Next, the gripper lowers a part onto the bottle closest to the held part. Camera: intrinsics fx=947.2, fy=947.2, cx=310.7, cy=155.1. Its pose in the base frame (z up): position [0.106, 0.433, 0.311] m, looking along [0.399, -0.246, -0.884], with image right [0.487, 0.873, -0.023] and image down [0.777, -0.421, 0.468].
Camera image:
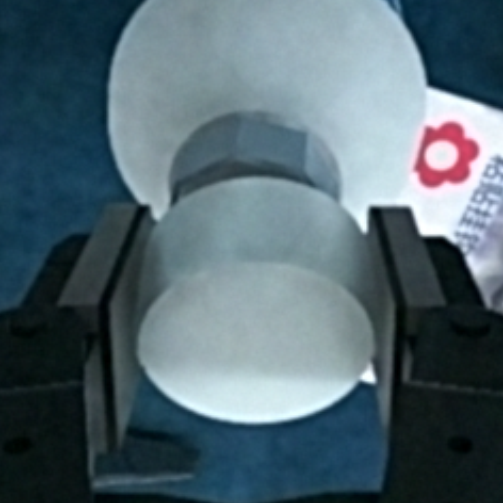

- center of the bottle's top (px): [248, 232]
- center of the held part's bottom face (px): [258, 266]
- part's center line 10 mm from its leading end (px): [257, 311]
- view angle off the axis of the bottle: 33°
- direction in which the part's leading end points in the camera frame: [-0.04, -0.60, 0.80]
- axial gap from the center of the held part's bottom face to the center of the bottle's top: 10.4 mm
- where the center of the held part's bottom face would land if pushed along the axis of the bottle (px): [262, 231]
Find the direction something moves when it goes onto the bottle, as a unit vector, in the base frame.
[0.00, 0.00, -1.00]
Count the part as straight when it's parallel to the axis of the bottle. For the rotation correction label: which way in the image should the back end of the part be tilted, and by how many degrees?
Left, 5°
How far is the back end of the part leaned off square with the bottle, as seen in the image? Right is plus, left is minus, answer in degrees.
5°
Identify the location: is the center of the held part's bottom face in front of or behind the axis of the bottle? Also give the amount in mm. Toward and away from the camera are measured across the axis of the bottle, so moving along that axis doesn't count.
0.5 mm in front
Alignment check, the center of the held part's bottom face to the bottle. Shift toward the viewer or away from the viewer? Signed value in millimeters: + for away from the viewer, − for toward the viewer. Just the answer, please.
+0.5
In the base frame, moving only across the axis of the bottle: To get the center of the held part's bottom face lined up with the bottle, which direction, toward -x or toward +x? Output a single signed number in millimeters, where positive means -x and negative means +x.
+1.0
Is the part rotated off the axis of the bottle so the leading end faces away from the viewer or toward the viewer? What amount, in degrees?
8° toward
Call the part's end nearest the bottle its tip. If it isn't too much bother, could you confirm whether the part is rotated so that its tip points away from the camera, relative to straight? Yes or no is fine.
No
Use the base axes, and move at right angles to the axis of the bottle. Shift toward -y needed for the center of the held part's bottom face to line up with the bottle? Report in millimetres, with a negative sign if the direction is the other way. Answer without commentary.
+2.2
